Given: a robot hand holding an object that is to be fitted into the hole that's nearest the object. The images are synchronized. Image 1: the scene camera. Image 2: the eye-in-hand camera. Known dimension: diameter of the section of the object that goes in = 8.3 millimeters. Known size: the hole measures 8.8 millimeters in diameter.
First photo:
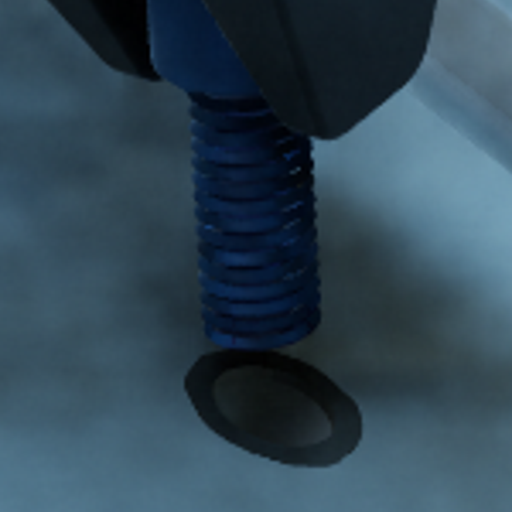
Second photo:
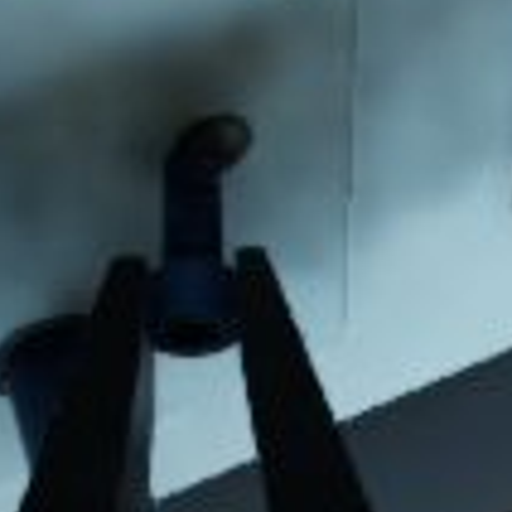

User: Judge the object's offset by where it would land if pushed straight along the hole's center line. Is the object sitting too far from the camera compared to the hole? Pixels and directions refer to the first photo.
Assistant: Yes

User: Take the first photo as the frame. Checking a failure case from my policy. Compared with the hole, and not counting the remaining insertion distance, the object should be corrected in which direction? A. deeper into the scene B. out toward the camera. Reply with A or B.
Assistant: B

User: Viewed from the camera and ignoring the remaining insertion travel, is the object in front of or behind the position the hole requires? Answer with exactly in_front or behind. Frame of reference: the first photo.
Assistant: behind

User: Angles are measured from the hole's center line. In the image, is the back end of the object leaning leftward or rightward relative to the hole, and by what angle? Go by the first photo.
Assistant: Leftward, 20°

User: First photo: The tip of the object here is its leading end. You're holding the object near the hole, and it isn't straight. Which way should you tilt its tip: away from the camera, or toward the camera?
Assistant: away

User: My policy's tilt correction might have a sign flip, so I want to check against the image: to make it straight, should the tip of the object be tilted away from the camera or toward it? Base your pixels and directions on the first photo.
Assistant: The tip should be tilted away from the camera.

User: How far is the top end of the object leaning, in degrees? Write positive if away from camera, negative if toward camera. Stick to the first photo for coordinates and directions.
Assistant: +5°

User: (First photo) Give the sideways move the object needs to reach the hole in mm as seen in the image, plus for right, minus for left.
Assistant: +2.8 mm
